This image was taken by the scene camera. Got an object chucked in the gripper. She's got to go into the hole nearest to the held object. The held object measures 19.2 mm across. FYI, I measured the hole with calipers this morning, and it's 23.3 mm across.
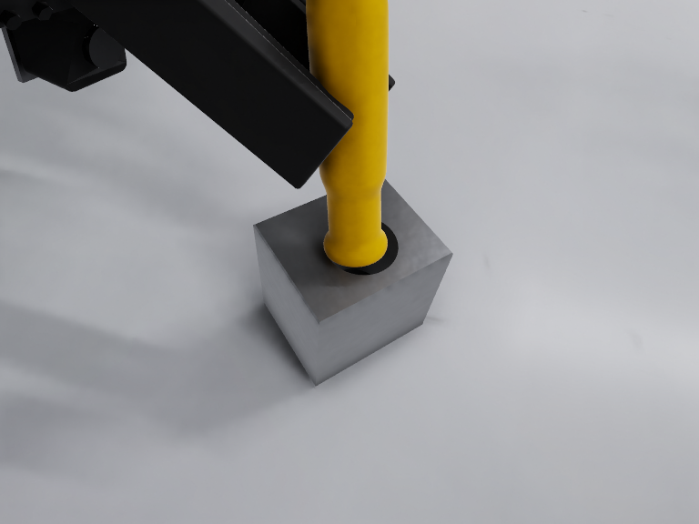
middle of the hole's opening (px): (361, 244)
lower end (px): (355, 248)
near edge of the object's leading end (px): (351, 269)
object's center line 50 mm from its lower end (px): (349, 83)
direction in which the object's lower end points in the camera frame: [0.04, 0.76, 0.65]
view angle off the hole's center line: 38 deg
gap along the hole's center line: 2.4 mm
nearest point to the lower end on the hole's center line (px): (362, 239)
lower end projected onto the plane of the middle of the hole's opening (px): (354, 253)
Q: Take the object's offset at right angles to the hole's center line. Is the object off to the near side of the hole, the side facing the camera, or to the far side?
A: near
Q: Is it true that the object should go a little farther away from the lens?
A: Yes
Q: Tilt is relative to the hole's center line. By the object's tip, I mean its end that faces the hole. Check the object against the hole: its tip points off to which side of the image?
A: Right
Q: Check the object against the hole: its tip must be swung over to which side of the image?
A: Left
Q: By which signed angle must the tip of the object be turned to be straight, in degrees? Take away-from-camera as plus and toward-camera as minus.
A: +14°
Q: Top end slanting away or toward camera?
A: away
